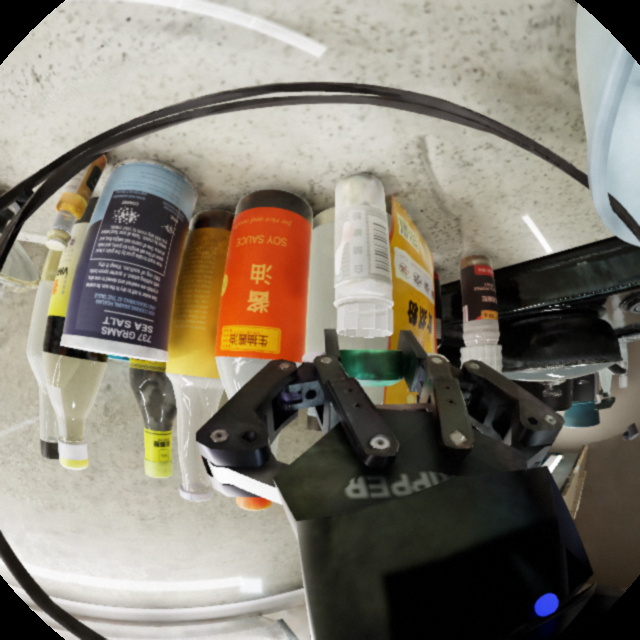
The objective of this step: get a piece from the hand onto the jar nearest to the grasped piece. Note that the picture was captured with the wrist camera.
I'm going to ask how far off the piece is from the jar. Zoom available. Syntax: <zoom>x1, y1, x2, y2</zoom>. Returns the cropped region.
<zoom>300, 290, 420, 410</zoom>
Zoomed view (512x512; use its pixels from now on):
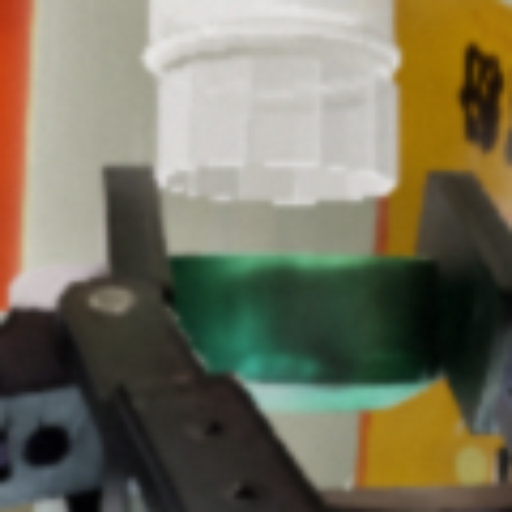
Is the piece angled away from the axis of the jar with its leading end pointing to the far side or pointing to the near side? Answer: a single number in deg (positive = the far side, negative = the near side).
-3.8
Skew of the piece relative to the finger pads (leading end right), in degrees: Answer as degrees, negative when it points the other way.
0.3
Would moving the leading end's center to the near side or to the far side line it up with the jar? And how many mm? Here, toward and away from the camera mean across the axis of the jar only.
Unclear from this view: probably between 2 mm to the near side and 14 mm to the far side. A closer look or another angle would help.
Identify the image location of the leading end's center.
[292, 259]
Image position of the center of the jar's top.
[274, 185]
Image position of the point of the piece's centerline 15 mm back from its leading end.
[289, 368]
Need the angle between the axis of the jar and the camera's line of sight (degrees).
80.5°
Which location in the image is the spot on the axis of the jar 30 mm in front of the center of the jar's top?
[268, 391]
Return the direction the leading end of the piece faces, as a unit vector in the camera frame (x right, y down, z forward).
[0.03, -0.99, 0.14]
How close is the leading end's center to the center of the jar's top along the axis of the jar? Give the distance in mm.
12 mm
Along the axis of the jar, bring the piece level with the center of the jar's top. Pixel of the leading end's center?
[293, 174]
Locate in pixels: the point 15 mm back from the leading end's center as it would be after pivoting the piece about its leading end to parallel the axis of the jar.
[288, 369]
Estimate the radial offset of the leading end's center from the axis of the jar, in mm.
10 mm
